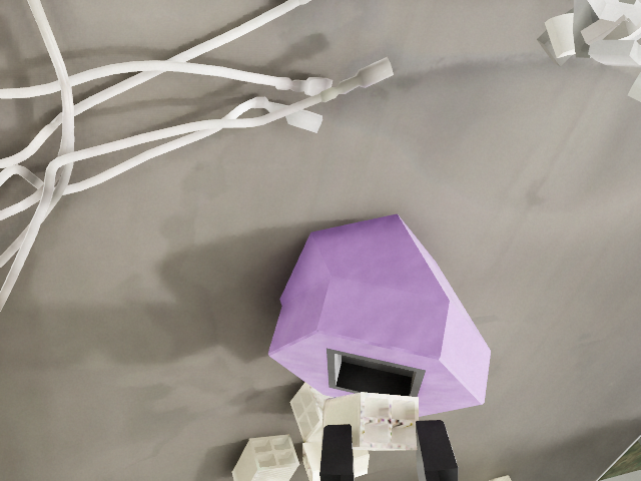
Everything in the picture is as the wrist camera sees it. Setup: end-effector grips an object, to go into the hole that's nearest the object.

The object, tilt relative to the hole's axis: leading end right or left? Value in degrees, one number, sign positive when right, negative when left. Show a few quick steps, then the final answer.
Leading end at [369, 398]
10 mm back along its center line: [368, 435]
If it were straight, that would be at [361, 433]
The difference has a component of 7.2 px right
At about 3.68 px/mm, that's 7.2 / 3.68 = 2.0 mm
Its tail end leans asin(2.0 / 10) = 12° that way, so its leading end points left
So: -12
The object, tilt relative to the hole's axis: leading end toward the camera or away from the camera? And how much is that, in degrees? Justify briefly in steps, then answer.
If it were straight, the object would be seen about 74° from end-on
It's seen about 84° from end-on
Its tail end leans 84 - 74 = 10° away from the camera, so its leading end points toward the camera
So: Toward, 10°
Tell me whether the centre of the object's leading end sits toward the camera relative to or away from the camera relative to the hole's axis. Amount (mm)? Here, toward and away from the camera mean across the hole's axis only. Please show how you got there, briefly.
Leading end at [369, 398], hole at [373, 379]
Gap along the axis ≈ 5.6 mm
Pushed straight in, it lands at [373, 379]
Its miss has a component of 0.6 px toward the camera
Scale that way ≈ 1.11 px/mm
Offset = 0.6 / 1.11 = 0.5 mm
So: Toward, 0.5 mm
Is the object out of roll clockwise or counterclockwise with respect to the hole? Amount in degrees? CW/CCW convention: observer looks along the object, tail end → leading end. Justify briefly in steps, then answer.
Across its leading end, its midline runs from [341, 395] to [396, 400]
Matched to the hole, that would run from [338, 396] to [400, 399]
So it's rolled about 27° clockwise
So: Clockwise, 27°
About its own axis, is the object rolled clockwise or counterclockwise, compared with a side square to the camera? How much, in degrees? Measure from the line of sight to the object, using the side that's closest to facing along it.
Clockwise, 28°
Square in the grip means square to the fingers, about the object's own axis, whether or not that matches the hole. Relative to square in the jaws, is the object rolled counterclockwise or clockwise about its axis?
Clockwise
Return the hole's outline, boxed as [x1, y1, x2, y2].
[334, 353, 416, 402]
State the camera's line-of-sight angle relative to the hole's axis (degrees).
72°
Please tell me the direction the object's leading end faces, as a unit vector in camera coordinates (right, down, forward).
[0.04, -0.95, 0.32]
